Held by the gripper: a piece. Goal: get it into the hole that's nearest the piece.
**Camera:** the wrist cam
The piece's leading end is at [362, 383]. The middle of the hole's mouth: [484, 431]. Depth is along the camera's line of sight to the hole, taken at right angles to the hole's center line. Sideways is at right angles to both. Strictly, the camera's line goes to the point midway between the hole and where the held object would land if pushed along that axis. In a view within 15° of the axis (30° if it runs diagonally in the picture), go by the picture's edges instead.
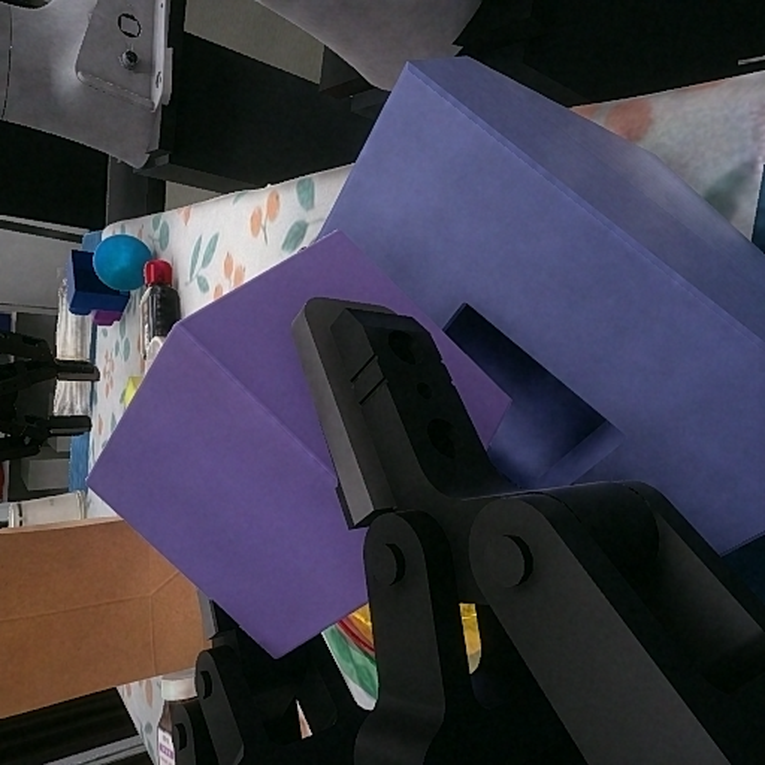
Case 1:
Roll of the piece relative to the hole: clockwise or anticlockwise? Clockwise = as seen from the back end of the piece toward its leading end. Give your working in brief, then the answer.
Across its leading end, its midline runs from [282, 307] to [441, 460]
Matched to the hole, that would run from [278, 315] to [448, 454]
So it's rolled about 6° clockwise
Answer: clockwise
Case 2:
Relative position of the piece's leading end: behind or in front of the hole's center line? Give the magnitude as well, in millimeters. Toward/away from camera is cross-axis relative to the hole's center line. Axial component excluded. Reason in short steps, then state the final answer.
Leading end at [362, 383], hole at [484, 431]
Gap along the axis ≈ 25.9 mm
Pushed straight in, it lands at [407, 339]
Its miss has a component of 25.6 px toward the viewer
Scale that way ≈ 3.01 px/mm
Offset = 25.6 / 3.01 = 8.5 mm
Answer: 8.5 mm in front
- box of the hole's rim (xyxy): [366, 301, 632, 538]
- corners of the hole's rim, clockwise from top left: [463, 301], [632, 438], [501, 538], [366, 425]
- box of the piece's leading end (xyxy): [238, 226, 518, 506]
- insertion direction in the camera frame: [0.44, -0.45, 0.77]
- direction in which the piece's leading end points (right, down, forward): [0.43, -0.47, 0.78]
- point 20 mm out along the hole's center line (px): [459, 473]
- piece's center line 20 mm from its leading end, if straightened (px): [317, 427]
